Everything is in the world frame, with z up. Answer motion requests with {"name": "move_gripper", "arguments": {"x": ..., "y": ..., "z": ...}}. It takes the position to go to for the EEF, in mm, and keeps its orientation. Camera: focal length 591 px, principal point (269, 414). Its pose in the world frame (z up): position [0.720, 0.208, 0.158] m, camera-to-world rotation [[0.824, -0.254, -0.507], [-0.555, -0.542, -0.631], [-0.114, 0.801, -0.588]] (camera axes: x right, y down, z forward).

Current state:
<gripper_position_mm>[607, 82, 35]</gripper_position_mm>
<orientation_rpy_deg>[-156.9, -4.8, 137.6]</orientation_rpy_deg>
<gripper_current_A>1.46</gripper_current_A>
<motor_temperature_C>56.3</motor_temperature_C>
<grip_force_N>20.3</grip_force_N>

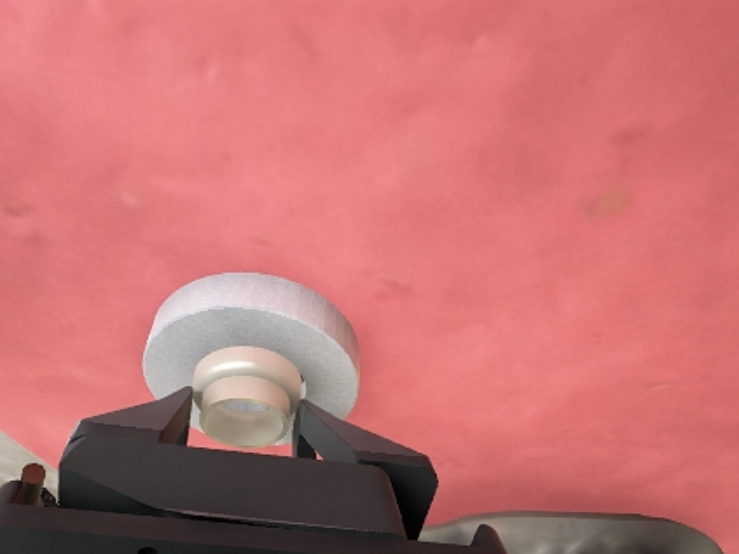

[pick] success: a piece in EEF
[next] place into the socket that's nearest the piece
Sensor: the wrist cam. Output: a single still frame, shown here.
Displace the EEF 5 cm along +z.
{"name": "move_gripper", "arguments": {"x": 607, "y": 82, "z": 85}}

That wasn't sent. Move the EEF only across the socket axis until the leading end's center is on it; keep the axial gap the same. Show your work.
Now at [607, 82, 35]
Move by [-8, -10, 0]
x: 607 - 8 = 599
y: 82 - 10 = 72
z: 35 + 0 = 35
So: {"name": "move_gripper", "arguments": {"x": 599, "y": 72, "z": 35}}
